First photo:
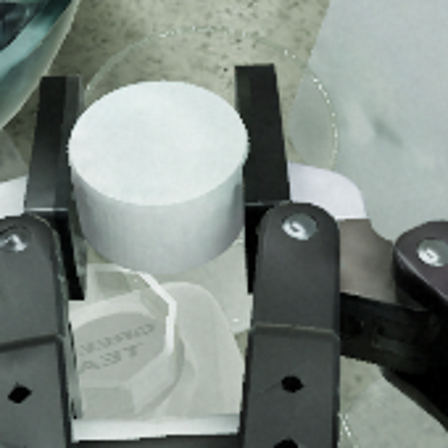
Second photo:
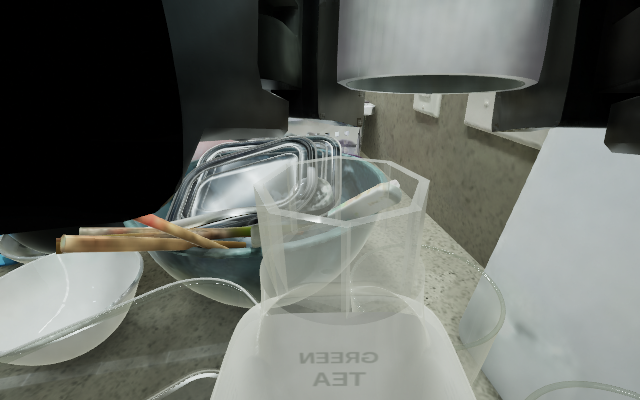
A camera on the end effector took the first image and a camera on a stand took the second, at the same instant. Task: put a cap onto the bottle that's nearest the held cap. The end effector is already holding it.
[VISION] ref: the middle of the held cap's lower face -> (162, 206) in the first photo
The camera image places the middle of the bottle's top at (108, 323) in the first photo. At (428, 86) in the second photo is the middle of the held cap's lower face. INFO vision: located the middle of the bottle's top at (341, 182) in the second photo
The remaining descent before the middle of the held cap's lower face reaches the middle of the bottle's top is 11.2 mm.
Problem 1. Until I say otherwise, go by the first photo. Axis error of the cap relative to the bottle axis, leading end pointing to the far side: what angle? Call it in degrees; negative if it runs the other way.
-12
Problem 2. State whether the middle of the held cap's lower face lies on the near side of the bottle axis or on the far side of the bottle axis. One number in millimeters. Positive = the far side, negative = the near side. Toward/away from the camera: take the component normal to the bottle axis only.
+15
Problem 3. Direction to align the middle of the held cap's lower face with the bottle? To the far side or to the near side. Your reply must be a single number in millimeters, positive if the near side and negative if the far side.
+15
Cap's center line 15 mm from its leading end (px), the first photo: (158, 146)
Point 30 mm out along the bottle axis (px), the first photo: (91, 243)
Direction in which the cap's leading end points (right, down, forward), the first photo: [0.05, 0.72, 0.69]
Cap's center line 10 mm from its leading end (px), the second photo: (435, 18)
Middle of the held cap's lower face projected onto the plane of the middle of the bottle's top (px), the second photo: (420, 152)
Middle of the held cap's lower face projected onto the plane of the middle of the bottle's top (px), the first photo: (165, 236)
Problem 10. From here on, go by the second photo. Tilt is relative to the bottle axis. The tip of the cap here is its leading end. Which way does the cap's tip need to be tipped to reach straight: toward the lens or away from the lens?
Away from the lens, by 12°.
